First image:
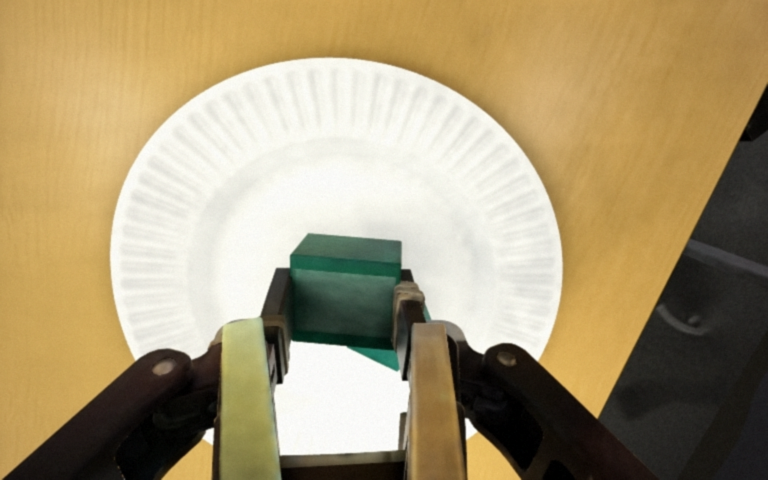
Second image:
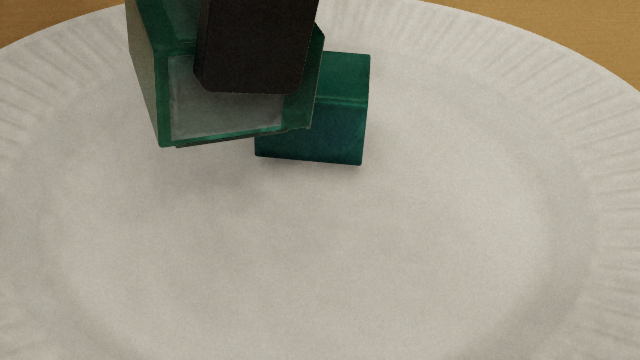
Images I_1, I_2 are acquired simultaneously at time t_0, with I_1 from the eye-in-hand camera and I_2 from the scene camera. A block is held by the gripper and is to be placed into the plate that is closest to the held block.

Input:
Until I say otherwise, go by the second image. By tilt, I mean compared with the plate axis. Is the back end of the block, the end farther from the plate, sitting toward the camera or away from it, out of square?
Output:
Toward the camera

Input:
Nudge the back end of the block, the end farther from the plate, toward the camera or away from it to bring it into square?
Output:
Away from it

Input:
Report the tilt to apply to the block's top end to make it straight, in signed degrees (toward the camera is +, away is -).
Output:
-5°

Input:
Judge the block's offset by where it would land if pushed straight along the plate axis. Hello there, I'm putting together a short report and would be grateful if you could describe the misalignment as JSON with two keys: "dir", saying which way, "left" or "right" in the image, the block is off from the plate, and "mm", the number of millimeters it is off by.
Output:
{"dir": "left", "mm": 23.1}

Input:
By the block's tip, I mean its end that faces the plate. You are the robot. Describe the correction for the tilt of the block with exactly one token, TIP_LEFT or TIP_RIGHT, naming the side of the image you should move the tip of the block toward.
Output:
TIP_RIGHT

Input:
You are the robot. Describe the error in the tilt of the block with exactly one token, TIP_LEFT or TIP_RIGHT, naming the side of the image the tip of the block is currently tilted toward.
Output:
TIP_LEFT

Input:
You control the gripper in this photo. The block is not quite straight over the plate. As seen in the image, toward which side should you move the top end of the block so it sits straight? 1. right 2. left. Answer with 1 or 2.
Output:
2
